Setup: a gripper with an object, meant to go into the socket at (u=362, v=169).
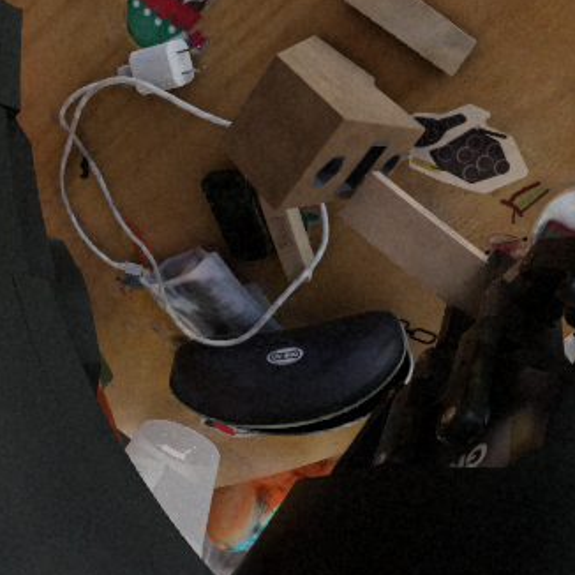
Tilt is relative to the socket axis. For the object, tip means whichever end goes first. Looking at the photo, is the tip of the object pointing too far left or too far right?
It's pointing too far left.
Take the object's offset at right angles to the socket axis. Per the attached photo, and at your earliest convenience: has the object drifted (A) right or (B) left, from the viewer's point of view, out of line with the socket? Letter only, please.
B
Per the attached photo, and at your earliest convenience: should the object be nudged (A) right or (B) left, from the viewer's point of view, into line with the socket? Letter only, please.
A
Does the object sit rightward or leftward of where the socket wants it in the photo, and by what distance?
Leftward, 8.6 mm
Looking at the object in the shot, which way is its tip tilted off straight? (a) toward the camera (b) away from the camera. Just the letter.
a
